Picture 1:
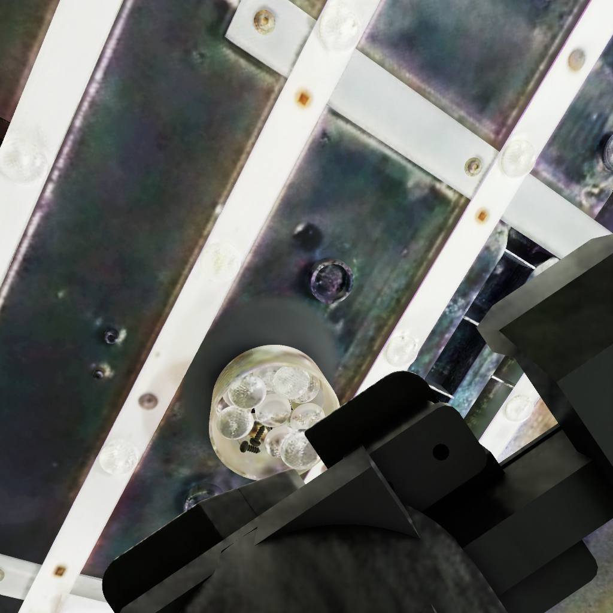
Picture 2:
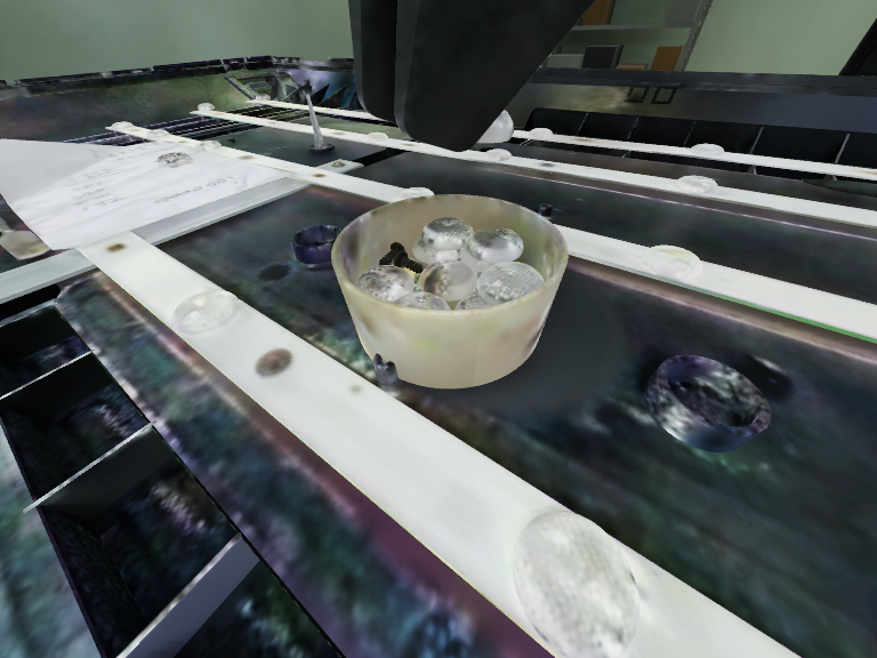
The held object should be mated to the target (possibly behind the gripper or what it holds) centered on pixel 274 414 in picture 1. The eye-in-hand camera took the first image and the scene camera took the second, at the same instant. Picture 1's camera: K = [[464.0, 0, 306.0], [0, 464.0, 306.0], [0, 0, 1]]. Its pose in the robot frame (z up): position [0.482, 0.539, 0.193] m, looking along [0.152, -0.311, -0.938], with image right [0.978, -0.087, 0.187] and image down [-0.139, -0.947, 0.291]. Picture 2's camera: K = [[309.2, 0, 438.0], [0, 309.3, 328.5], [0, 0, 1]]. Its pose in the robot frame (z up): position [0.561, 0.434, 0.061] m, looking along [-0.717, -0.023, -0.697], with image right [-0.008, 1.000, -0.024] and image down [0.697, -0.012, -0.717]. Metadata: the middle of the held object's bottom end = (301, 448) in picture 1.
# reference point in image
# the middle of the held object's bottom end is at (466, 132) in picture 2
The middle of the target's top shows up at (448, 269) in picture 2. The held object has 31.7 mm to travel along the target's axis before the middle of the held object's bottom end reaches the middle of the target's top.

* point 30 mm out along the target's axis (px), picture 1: (284, 455)
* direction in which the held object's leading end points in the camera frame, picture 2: [-0.07, 0.74, 0.67]
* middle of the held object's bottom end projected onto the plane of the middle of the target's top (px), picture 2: (461, 283)
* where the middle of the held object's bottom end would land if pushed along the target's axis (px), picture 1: (288, 405)
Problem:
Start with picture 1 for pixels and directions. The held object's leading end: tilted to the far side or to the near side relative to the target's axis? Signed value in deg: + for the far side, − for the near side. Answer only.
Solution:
6
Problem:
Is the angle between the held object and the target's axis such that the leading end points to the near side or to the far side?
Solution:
far side
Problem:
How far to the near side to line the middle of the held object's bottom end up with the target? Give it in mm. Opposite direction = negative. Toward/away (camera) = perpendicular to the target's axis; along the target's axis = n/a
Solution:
-2.3
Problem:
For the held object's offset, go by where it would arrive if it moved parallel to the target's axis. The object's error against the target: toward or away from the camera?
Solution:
Toward
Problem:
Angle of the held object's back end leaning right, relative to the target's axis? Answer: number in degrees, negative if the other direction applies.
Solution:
-1
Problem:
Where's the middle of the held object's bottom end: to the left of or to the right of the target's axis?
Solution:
right
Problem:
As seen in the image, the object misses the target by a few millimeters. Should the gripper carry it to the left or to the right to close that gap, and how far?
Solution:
To the left, 6.7 mm
